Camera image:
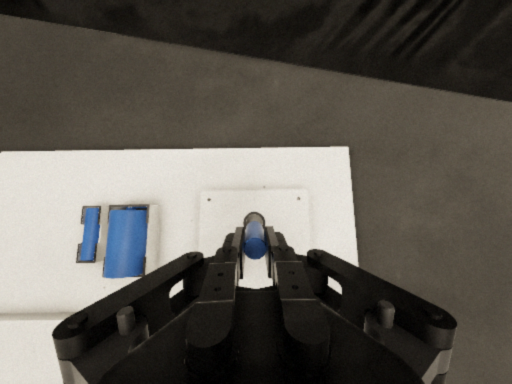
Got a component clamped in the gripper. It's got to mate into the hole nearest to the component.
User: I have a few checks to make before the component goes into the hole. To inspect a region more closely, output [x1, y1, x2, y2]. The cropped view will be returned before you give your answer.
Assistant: [210, 190, 310, 290]
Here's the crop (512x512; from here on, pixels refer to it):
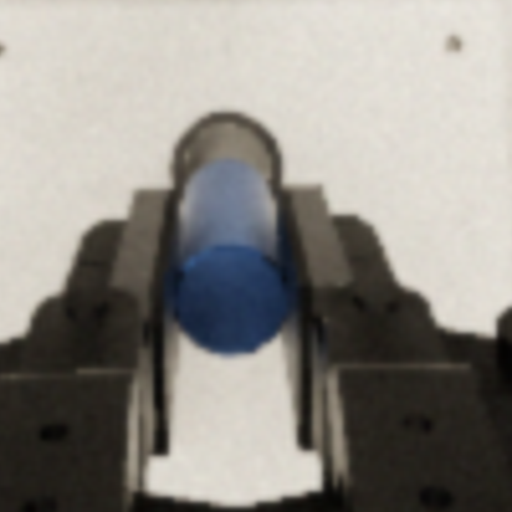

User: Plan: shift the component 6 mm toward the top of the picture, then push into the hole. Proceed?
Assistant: Not yet. Tilt the component's tail end 14° toward the top of the picture, pivoting on its leading end. Then make that move, and push it straight in.

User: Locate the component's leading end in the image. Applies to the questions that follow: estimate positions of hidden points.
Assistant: x=227, y=199

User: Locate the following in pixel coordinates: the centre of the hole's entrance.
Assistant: x=226, y=167

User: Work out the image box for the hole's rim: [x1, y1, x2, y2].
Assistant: [183, 124, 269, 211]

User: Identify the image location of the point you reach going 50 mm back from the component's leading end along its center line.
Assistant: x=229, y=302

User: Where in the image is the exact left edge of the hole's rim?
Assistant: x=183, y=167

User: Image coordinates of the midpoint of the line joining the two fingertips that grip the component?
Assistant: x=229, y=265

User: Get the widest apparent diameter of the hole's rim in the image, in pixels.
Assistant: 88 px

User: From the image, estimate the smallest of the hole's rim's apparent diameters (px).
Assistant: 86 px

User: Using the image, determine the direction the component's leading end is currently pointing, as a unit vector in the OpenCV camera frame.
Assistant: [-0.01, -0.09, 1.00]

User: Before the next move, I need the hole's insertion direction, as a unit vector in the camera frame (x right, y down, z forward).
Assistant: [0.01, 0.14, 0.99]

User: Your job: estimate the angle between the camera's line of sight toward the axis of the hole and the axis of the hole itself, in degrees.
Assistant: 1°

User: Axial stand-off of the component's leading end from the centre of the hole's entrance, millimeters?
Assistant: Hard to tell when looking along the axis: roughly 0 to 18 mm. A side view would help.

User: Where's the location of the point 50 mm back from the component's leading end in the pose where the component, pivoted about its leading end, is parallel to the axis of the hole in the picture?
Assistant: x=221, y=215

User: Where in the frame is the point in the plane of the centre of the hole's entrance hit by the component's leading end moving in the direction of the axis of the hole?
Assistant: x=227, y=197
